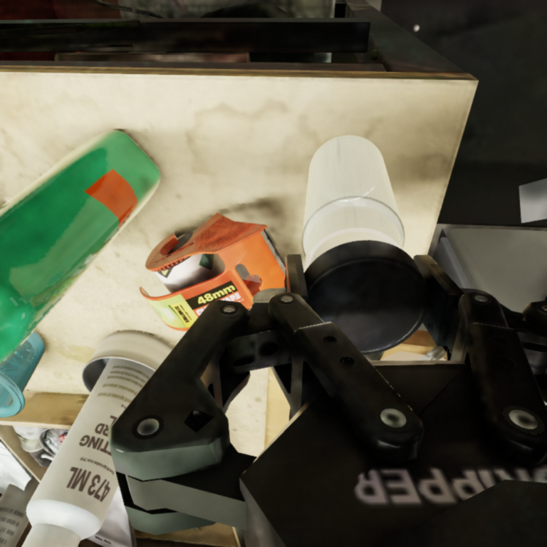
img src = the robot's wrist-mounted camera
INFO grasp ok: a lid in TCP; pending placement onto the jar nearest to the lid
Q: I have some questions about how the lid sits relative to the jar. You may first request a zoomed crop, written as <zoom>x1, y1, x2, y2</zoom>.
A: <zoom>240, 190, 450, 400</zoom>
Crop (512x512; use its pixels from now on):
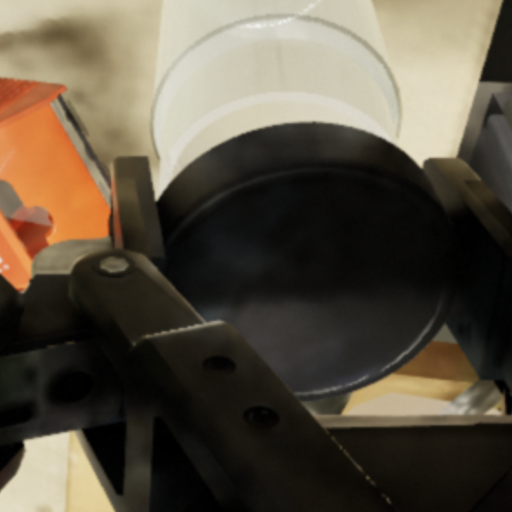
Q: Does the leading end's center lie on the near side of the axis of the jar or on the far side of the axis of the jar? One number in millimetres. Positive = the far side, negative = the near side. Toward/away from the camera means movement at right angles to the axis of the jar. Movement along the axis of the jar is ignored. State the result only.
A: +9.3
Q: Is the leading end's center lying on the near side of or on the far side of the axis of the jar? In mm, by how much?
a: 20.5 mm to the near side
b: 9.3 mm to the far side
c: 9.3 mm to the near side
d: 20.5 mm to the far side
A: b
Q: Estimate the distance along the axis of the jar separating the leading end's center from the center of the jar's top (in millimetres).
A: 3.2
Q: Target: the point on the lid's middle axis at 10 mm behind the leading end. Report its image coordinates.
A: (300, 287)
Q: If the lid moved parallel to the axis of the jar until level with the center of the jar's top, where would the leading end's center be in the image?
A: (288, 237)
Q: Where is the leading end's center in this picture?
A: (289, 249)
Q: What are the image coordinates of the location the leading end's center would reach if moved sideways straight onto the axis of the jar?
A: (280, 207)
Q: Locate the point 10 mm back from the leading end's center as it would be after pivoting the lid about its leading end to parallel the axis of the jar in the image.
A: (293, 289)
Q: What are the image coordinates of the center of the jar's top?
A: (279, 195)
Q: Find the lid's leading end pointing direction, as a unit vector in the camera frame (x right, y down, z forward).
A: [0.01, -0.57, 0.82]
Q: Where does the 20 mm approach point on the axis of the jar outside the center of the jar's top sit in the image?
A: (286, 275)
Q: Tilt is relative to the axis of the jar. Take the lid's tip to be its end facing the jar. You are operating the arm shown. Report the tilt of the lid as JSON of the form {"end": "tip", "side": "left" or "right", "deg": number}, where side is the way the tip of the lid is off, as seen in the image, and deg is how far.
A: {"end": "tip", "side": "left", "deg": 6.2}
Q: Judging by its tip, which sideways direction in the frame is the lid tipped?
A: Left
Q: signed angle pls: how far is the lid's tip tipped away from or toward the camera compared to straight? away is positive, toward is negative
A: +2.0°
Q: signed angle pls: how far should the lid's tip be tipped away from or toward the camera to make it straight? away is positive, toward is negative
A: -2.0°
